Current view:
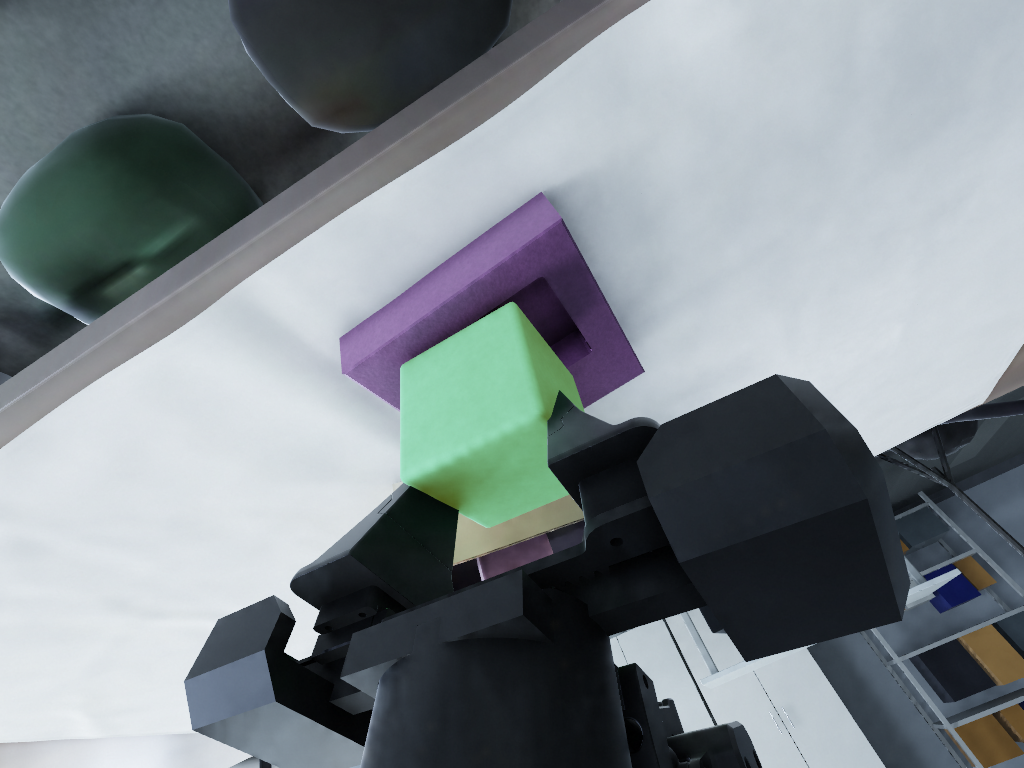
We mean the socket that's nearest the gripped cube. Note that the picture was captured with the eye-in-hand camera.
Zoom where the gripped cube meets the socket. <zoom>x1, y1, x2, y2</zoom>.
<zoom>250, 180, 650, 580</zoom>
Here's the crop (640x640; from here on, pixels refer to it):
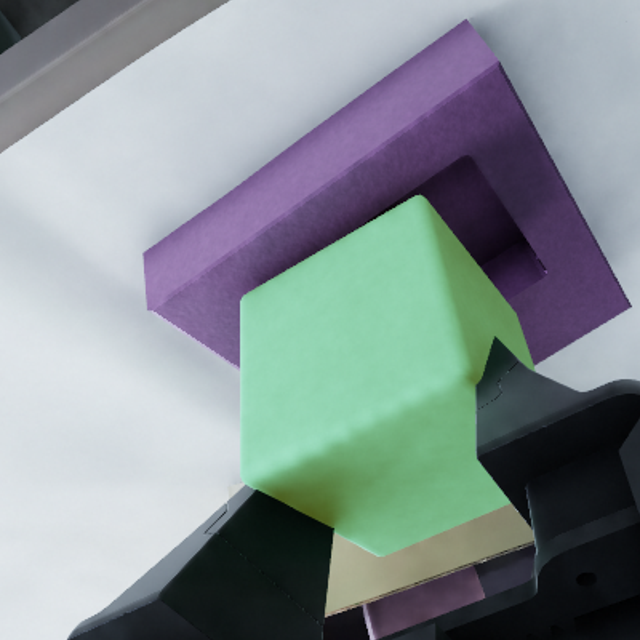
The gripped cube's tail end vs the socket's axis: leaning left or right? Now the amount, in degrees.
left, 8°
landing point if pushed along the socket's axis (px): [378, 287]
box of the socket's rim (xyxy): [286, 151, 549, 371]
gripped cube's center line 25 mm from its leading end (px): [396, 370]
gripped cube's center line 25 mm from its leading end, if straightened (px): [409, 366]
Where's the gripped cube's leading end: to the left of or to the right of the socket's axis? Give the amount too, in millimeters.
left, 15 mm
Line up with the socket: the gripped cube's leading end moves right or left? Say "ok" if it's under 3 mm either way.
right
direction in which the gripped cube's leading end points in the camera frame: [-0.16, -0.74, 0.66]
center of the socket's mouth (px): [427, 275]
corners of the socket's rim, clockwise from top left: [286, 276], [468, 151], [549, 274], [395, 371]
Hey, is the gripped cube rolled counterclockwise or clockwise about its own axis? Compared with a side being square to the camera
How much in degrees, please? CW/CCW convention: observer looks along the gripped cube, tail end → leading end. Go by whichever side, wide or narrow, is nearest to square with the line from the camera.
counterclockwise, 26°
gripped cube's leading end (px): [385, 304]
